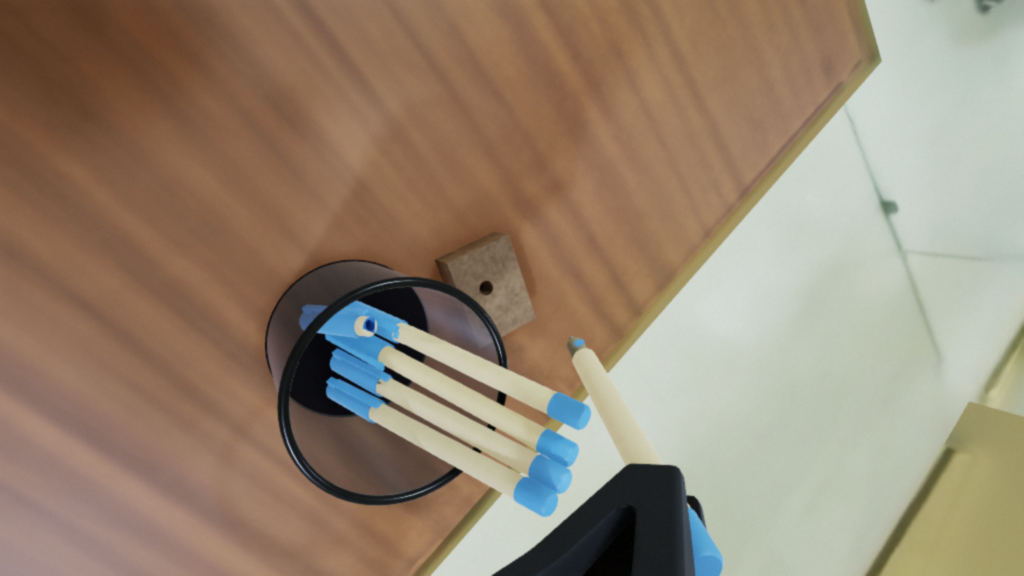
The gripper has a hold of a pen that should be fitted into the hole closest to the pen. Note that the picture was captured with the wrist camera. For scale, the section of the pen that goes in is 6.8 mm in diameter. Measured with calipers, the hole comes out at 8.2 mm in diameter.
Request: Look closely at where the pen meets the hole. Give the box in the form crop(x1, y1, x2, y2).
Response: crop(370, 210, 630, 470)
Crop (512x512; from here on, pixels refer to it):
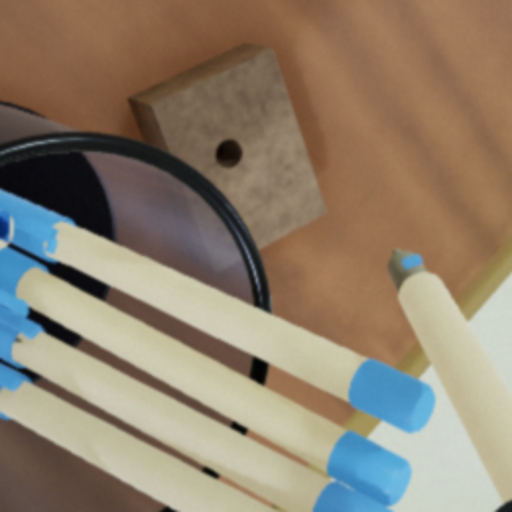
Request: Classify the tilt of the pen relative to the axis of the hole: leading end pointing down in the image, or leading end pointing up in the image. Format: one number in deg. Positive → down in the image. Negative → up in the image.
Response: -17
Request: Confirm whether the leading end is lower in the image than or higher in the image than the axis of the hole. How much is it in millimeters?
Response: 7.5 mm lower
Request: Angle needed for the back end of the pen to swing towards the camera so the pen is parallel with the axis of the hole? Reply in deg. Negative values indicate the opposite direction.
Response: -16
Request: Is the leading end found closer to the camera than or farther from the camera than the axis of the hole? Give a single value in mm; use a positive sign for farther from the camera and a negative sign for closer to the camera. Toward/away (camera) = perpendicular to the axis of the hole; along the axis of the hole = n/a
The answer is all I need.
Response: -3.7
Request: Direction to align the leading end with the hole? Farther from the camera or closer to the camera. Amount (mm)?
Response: 3.7 mm farther
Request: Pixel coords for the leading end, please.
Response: (395,251)
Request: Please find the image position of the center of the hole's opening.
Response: (229,154)
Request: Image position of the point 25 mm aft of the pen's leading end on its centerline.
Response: (426,307)
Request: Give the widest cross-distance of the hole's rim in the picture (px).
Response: 29
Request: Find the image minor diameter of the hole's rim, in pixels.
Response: 26
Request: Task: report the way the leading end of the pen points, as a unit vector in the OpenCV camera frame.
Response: [-0.13, -0.32, 0.94]
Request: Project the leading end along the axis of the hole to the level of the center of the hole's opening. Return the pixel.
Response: (208,175)
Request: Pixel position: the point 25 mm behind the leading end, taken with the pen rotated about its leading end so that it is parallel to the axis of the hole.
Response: (472,282)
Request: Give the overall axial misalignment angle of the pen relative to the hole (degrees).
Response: 23
